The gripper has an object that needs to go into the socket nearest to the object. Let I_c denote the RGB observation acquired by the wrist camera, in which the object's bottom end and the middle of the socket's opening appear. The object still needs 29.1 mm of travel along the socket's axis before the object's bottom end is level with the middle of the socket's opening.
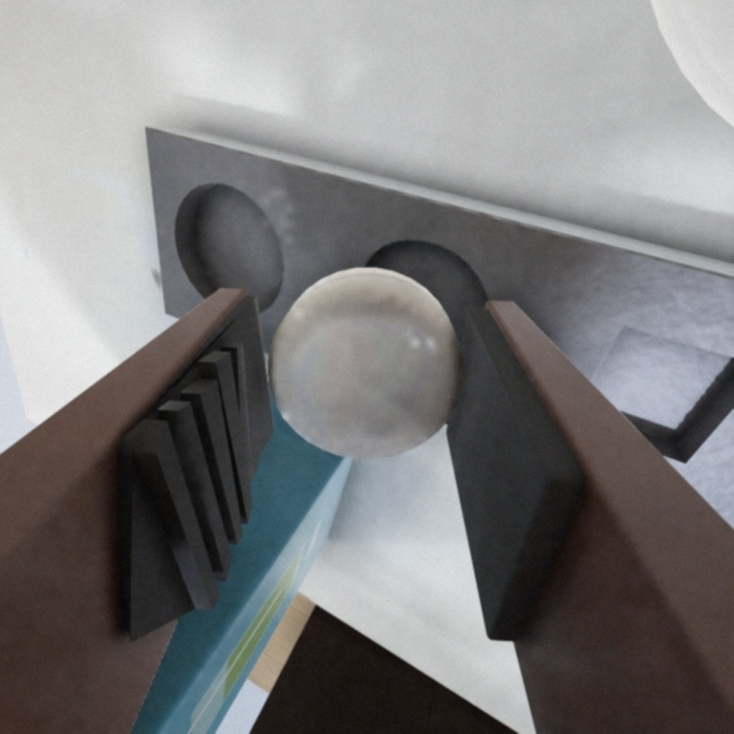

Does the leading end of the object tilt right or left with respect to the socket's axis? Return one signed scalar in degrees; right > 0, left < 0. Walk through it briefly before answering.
Leading end at x=367, y=354
10 mm back along its center line: x=365, y=377
If it were straight, that would be at x=344, y=379
The difference has a component of 19.7 px right
At about 5.76 px/mm, that's 19.7 / 5.76 = 3.4 mm
Its rear end leans asin(3.4 / 10) = 20° that way, so its leading end points left
So: -20
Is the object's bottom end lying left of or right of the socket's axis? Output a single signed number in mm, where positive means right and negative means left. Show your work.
Leading end at x=367, y=354, socket at x=412, y=316
Gap along the axis ≈ 29.1 mm
Pushed straight in, it lands at x=412, y=304
Its miss has a component of 1.4 px left
Scale that way ≈ 3.96 px/mm
Offset = 1.4 / 3.96 = 0.4 mm
So: -0.4
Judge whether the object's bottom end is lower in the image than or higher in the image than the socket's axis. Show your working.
Leading end at x=367, y=354, socket at x=412, y=316
Gap along the axis ≈ 29.1 mm
Pushed straight in, it lands at x=412, y=304
Its miss has a component of 11.8 px up in the image
Scale that way ≈ 3.85 px/mm
Offset = 11.8 / 3.85 = 3.1 mm
So: Higher
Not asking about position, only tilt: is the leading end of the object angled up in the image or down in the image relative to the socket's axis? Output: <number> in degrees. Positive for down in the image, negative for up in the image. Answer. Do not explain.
5
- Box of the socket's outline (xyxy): [345, 240, 489, 382]
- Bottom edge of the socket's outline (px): x=408, y=380
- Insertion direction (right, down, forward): [0.38, -0.44, 0.81]
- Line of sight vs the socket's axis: 26 degrees
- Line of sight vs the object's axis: 22 degrees
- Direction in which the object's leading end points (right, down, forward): [0.03, -0.40, 0.91]
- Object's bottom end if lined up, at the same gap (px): x=369, y=369
